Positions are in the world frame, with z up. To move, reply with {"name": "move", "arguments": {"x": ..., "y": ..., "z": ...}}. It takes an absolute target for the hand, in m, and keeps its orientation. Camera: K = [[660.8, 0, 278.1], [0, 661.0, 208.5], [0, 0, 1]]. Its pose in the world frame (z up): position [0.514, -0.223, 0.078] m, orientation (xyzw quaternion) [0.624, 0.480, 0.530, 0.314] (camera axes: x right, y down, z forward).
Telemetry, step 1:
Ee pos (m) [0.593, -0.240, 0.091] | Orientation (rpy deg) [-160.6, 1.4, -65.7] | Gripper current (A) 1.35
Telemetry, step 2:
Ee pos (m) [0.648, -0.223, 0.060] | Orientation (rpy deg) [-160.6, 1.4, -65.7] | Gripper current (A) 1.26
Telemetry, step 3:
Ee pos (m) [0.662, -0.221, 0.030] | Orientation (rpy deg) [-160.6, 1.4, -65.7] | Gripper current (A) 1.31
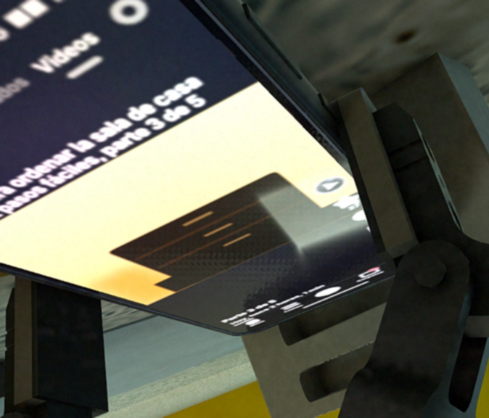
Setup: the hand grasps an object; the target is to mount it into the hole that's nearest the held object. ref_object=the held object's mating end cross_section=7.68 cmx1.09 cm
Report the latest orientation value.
[-160.6, 1.4, -65.7]
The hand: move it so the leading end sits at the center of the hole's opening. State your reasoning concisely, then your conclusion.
Now at [0.662, -0.221, 0.030]
Move by [0.012, 0.010, 0.005]
x: 0.662 + 0.012 = 0.674
y: -0.221 + 0.010 = -0.211
z: 0.030 + 0.005 = 0.035
Answer: {"name": "move", "arguments": {"x": 0.674, "y": -0.211, "z": 0.035}}
